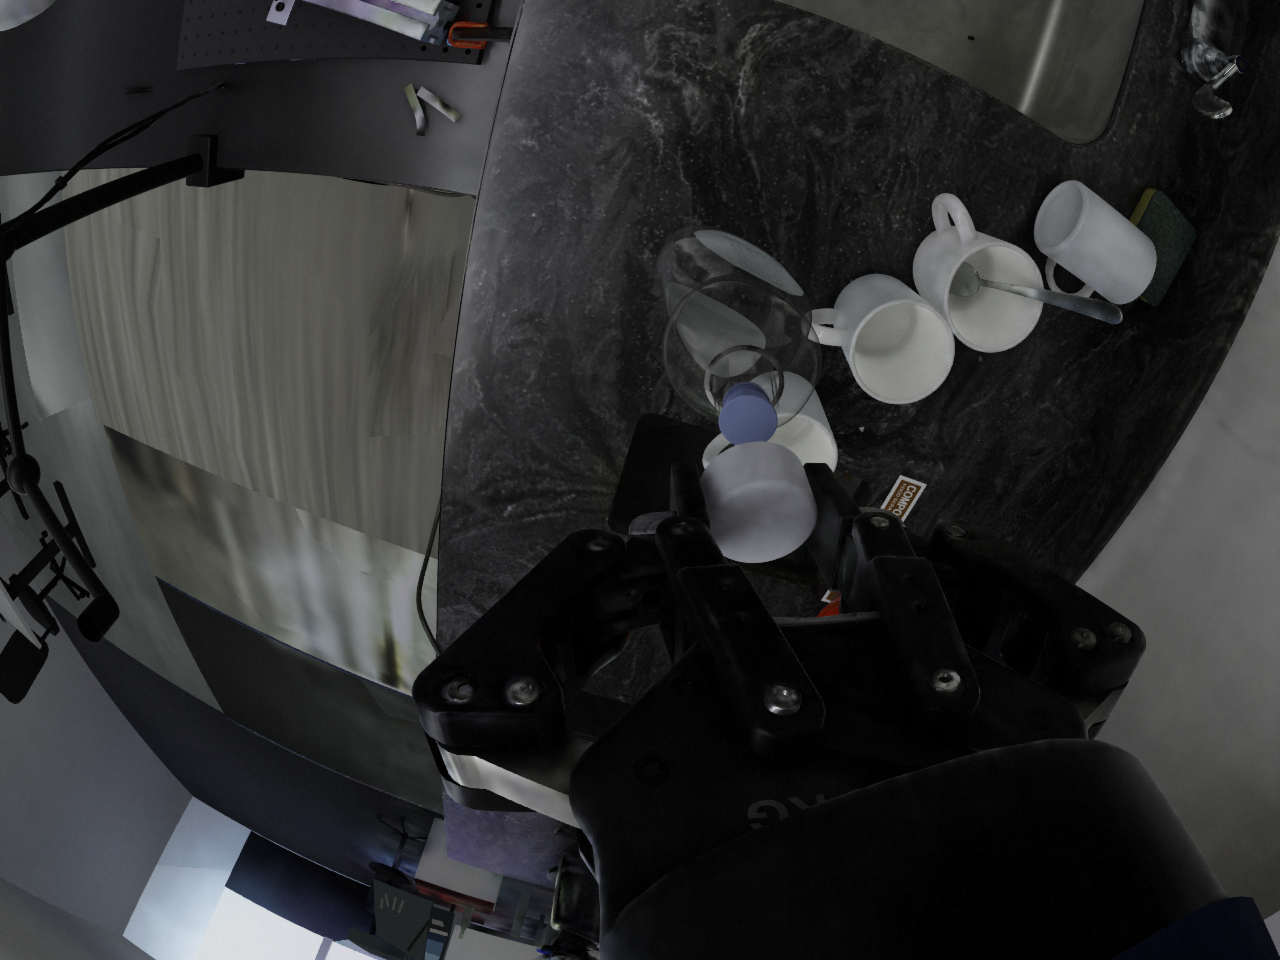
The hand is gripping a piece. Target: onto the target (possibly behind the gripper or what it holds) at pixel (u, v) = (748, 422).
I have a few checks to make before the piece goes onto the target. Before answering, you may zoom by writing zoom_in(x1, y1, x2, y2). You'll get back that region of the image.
zoom_in(620, 370, 860, 610)
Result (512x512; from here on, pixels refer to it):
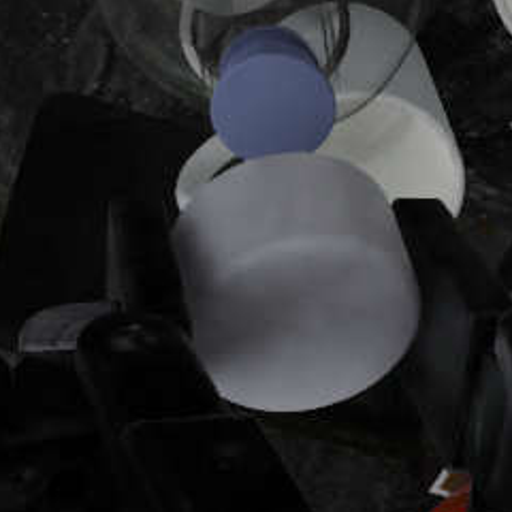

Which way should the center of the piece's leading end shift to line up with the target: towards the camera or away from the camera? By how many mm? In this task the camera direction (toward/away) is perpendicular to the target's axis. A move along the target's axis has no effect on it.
Towards, 1.9 mm

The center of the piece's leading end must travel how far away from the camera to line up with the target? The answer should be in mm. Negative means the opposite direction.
-1.9

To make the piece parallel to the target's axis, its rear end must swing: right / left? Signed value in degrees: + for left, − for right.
+8

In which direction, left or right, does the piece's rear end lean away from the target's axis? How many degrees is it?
Right, 8°

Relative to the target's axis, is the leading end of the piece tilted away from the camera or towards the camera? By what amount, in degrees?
Towards, 7°

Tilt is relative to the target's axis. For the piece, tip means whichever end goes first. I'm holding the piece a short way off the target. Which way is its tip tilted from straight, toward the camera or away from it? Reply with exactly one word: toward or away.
toward
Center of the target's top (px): [273, 112]
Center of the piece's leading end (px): [282, 244]
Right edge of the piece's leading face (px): [394, 228]
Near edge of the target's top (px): [269, 53]
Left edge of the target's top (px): [209, 116]
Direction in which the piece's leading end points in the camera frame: [-0.02, -0.64, 0.77]
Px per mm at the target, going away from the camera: 5.4
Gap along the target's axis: 35.5 mm
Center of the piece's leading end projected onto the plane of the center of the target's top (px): [275, 122]
